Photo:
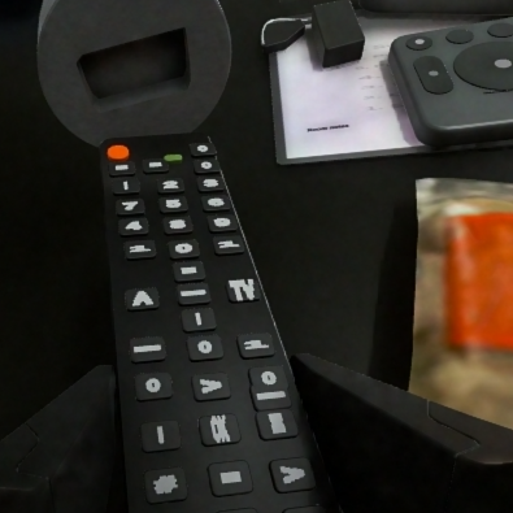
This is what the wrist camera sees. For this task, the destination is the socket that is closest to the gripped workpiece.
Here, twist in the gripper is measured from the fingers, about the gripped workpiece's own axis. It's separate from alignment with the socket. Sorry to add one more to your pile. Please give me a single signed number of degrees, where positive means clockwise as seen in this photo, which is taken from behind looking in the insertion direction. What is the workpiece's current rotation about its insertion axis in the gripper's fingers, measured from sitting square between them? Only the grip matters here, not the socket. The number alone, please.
3
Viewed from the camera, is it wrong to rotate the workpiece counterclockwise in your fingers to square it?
No
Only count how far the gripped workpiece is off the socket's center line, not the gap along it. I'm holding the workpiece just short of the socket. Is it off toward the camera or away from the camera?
It's off away from the camera.
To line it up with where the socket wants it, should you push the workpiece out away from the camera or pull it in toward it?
Pull in
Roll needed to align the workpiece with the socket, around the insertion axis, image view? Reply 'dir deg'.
ccw 12
